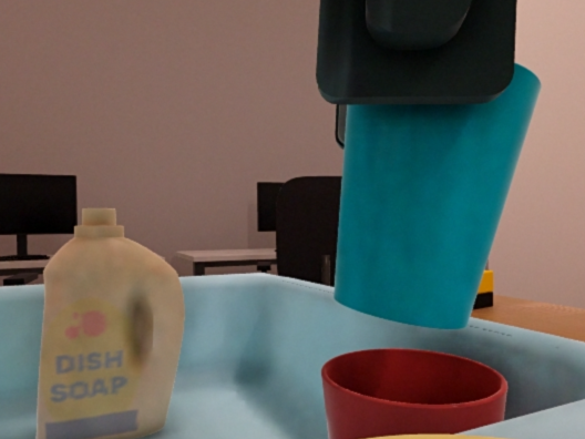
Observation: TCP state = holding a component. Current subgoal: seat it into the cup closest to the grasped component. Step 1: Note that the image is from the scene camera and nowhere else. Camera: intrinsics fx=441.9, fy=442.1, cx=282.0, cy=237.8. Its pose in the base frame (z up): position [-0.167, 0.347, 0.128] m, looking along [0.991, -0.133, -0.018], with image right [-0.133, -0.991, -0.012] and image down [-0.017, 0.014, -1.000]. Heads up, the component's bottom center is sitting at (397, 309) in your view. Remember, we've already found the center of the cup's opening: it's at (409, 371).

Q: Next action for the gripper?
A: Swing the component's rear end 10 degrees left, pivoting on its bottom. Move the component 2.5 mm right. Then slide it straight in.
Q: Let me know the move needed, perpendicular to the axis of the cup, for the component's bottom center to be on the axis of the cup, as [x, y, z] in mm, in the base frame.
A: [-0.9, -2.3, 0.0]
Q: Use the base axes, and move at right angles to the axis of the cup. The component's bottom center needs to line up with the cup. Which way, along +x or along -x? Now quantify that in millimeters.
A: -x, 0.9 mm
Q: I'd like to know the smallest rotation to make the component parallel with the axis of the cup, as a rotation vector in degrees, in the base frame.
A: [-10, 3, 0]
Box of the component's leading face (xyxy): [333, 293, 467, 330]
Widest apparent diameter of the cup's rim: 174 px
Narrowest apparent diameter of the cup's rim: 53 px
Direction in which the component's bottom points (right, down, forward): [-0.16, 0.98, 0.05]
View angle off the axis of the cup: 73 degrees
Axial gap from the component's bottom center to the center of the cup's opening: 14.6 mm
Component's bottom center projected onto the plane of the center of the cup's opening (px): (398, 370)
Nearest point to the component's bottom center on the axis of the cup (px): (408, 310)
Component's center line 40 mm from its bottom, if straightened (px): (396, 141)
